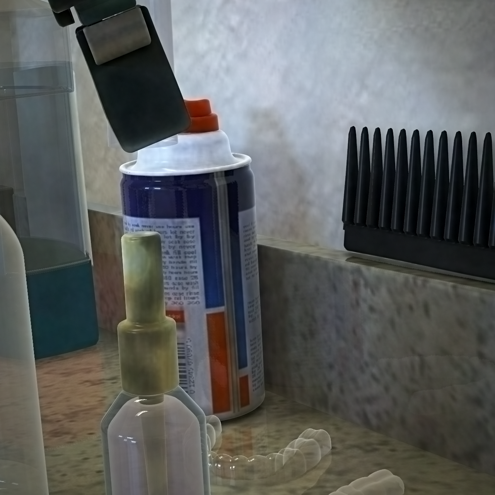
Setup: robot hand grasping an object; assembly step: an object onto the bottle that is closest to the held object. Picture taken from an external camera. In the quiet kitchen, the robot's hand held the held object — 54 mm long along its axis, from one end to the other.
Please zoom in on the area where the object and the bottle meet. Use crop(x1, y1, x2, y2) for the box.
crop(90, 120, 220, 250)
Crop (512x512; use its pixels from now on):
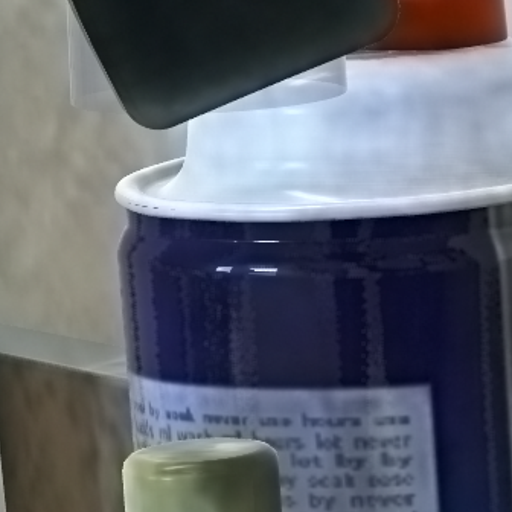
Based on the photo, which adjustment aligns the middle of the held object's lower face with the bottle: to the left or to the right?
Left
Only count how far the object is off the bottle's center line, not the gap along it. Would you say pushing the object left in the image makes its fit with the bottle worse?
No
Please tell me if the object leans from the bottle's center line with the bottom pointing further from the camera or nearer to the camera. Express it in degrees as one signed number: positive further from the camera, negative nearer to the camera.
1
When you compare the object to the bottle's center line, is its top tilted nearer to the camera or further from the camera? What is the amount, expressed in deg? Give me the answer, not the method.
1° nearer
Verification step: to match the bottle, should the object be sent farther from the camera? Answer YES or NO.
NO
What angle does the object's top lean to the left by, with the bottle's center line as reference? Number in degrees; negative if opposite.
-1
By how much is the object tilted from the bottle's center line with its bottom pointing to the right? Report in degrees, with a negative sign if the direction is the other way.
-1
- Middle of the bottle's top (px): (199, 449)
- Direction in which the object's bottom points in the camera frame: [0.04, 0.98, 0.21]
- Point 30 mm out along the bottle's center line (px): (168, 59)
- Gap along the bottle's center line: 26.7 mm
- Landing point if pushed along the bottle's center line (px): (235, 439)
